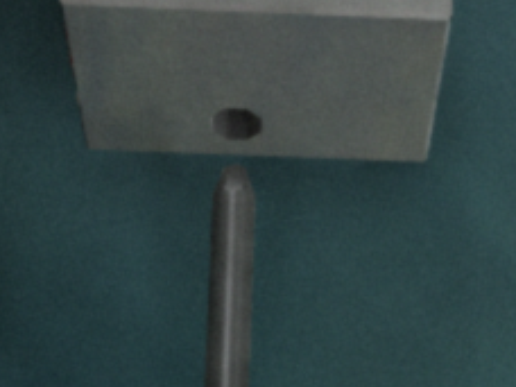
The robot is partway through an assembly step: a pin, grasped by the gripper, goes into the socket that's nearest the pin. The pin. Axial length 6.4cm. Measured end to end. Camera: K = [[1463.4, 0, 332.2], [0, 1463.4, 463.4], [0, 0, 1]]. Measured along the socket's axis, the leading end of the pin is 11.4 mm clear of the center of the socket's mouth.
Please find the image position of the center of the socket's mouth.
(236, 124)
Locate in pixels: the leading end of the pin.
(235, 168)
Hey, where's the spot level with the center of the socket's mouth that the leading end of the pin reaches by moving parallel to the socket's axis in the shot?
(238, 89)
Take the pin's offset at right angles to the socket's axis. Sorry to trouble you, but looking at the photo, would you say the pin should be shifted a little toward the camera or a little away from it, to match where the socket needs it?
away
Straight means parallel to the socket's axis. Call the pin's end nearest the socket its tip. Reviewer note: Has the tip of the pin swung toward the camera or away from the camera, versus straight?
The tip has swung 8° toward the camera.
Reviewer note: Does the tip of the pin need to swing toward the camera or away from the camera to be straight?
The tip needs to swing 8° away from the camera.
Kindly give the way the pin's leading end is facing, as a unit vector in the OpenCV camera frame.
[0.02, -0.97, 0.26]
